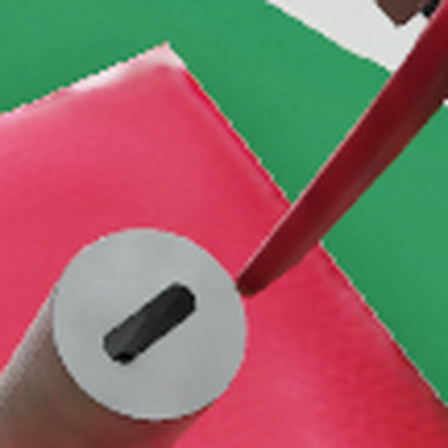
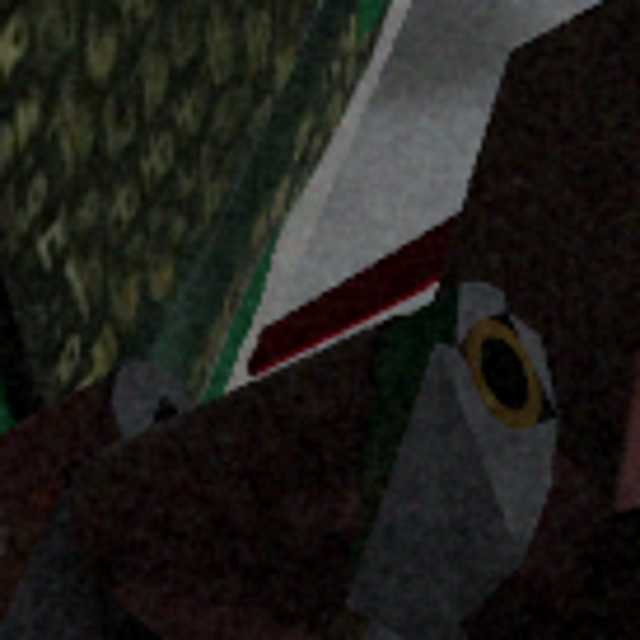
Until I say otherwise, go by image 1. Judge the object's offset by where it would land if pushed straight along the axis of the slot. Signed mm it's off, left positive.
-4 mm
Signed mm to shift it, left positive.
4 mm
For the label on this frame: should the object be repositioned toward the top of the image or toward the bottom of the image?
Top
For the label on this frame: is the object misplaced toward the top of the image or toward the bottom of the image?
Bottom
